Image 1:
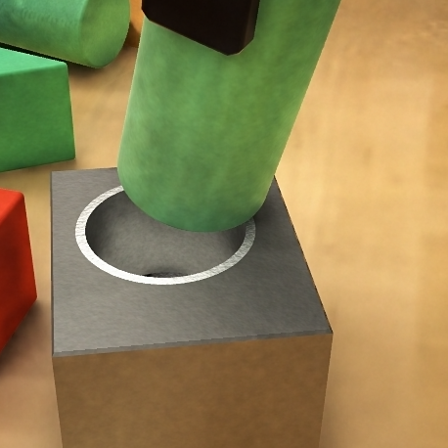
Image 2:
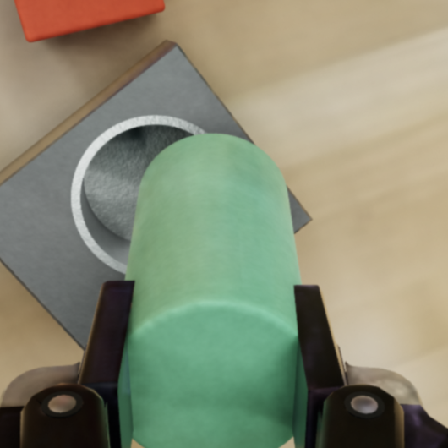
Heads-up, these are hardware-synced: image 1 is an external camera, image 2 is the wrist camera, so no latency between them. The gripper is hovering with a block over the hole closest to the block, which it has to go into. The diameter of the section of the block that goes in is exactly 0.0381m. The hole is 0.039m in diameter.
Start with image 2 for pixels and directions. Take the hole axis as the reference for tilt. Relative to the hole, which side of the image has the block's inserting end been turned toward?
Right
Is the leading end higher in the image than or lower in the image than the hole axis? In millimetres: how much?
Higher, 0.5 mm
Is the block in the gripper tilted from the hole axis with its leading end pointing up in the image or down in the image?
Up
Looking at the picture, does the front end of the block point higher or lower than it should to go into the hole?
higher
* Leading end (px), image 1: [192, 174]
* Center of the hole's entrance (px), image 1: [165, 227]
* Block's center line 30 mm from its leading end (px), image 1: [217, 84]
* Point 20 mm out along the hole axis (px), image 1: [164, 156]
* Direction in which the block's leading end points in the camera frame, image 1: [-0.18, 0.62, 0.76]
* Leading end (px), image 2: [213, 200]
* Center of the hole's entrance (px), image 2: [156, 199]
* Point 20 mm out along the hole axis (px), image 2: [161, 215]
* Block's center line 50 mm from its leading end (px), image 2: [213, 313]
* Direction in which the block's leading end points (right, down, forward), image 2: [-0.06, -0.51, 0.86]
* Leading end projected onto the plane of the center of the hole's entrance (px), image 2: [210, 195]
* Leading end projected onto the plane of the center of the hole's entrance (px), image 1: [192, 197]
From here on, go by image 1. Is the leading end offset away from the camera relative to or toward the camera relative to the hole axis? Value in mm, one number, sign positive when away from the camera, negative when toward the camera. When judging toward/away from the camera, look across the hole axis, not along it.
12.4
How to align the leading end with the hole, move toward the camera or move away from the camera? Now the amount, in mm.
Toward, 12.4 mm
